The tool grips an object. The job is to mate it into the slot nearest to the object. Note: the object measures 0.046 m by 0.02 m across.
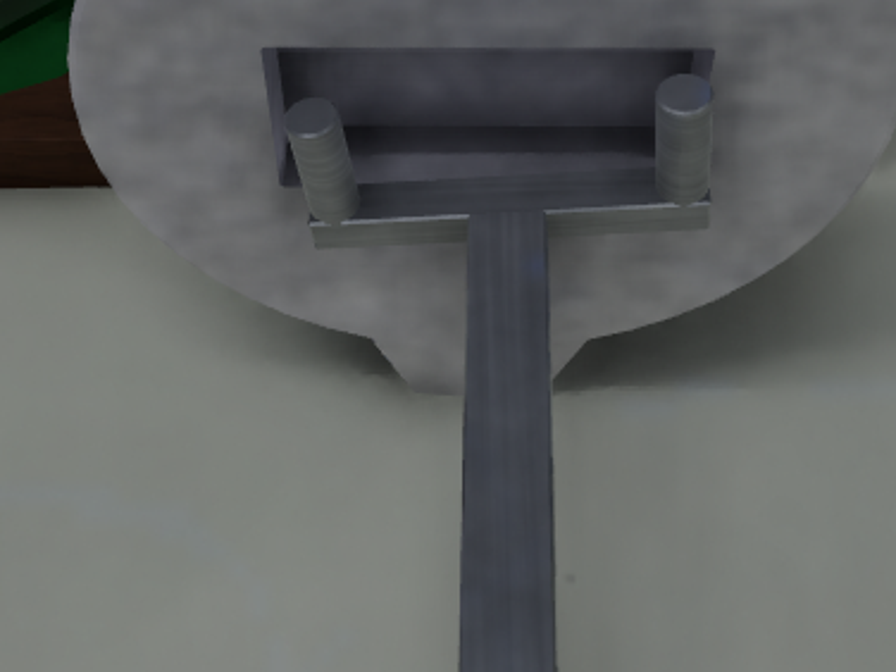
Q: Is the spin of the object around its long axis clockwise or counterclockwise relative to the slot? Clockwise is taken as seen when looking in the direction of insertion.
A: counterclockwise

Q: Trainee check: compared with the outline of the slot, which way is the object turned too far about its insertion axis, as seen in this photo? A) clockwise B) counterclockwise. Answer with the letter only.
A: B

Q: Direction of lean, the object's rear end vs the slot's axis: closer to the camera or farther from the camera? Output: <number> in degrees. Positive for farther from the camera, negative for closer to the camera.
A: 0.5

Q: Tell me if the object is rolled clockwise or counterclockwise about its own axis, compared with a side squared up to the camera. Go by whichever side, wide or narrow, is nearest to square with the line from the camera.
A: counterclockwise

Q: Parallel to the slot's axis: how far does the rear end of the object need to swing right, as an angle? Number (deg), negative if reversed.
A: 0.9

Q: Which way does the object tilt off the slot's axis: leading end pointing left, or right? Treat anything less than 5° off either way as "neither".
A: neither
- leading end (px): (502, 145)
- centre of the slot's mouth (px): (485, 121)
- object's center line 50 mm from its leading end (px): (502, 549)
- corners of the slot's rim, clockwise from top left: (260, 47), (716, 48), (687, 189), (280, 187)
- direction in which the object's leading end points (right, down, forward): [0.03, -0.80, 0.60]
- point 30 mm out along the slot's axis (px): (487, 337)
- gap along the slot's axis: 3.6 mm
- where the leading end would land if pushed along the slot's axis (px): (502, 122)
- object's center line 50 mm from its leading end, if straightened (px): (510, 547)
